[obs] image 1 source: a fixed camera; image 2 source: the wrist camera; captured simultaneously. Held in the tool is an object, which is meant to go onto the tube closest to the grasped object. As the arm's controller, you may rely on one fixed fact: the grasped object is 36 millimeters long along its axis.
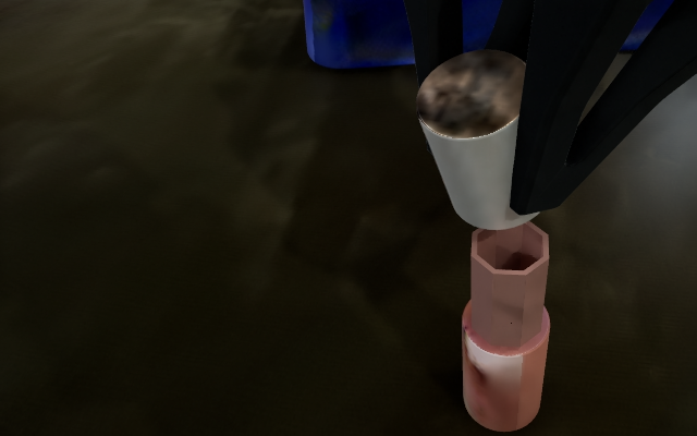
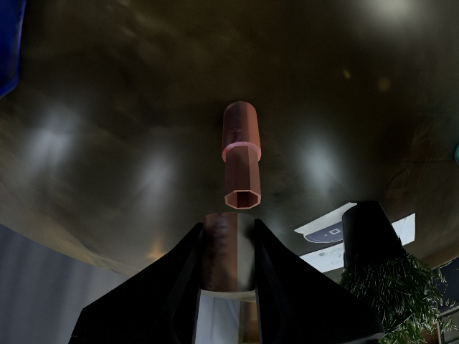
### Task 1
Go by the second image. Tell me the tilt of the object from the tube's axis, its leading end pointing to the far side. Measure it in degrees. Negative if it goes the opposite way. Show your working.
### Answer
If it were straight, the object would be seen about 63° from end-on
It's seen about 77° from end-on
Its tail end leans 77 - 63 = 14° to the far side, so its leading end points to the near side
So: -14

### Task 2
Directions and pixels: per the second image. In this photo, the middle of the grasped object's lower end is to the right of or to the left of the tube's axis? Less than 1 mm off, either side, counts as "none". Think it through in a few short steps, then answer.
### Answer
Leading end at [228, 218], tube at [243, 200]
Gap along the axis ≈ 12.8 mm
Pushed straight on, it lands at [229, 196]
Its miss has a component of 14.0 px left
Scale that way ≈ 1.86 px/mm
Offset = 14.0 / 1.86 = 7.5 mm
So: Left

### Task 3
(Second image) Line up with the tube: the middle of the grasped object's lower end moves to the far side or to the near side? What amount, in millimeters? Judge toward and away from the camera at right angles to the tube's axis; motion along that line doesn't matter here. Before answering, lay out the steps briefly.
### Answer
The second image: leading end at [228, 218], tube at [243, 200]
The first image: leading end at [501, 188], tube at [509, 245]
Let g be the gap along the axis, d the offset away from the second image's camera, and s the offset to the right in the second image
s ≈ -7.5 mm
In the second image it looks 8.9 mm out along the axis: 0.85 g + 0.53 d + 0.02 s = 8.9
In the first image it looks 14.2 mm out along the axis: 0.66 g - 0.53 d - 0.53 s = 14.2
Solving: g = 12.8 mm, d = -3.4 mm
So: Far side, 3.4 mm

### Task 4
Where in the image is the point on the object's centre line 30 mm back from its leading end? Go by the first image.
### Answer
[478, 109]

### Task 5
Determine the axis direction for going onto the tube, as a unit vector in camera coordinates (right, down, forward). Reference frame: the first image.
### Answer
[0.12, 0.68, 0.72]

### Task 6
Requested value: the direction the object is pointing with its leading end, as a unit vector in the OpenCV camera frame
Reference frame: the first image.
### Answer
[0.33, 0.55, 0.77]

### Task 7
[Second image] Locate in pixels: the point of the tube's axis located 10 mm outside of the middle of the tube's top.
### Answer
[243, 216]

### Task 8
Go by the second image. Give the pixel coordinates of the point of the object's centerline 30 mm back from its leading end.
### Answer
[227, 278]

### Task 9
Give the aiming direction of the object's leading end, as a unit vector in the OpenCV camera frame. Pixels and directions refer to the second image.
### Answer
[0.01, -0.91, 0.41]

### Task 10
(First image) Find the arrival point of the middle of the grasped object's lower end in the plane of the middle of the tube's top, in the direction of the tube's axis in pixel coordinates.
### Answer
[500, 222]

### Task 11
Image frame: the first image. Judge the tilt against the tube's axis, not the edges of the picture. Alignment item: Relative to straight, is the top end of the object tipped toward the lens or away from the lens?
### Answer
The top end is tipped 10° toward the lens.

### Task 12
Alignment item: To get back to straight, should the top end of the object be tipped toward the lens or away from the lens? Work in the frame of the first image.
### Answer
The top end should be tipped 10° away from the lens.
